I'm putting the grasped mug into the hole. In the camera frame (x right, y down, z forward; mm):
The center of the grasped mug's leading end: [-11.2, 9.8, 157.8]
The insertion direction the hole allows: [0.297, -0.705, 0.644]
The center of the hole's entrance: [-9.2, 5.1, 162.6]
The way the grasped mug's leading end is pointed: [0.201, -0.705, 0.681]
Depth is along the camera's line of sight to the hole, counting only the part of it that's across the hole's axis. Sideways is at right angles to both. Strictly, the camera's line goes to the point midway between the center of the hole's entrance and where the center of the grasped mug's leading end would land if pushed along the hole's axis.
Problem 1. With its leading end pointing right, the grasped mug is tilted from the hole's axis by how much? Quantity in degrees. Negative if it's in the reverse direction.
-5

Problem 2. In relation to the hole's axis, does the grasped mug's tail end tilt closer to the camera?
yes

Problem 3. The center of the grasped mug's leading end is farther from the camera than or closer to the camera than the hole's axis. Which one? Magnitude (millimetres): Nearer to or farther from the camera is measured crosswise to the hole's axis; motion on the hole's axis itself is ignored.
closer, 0.4 mm
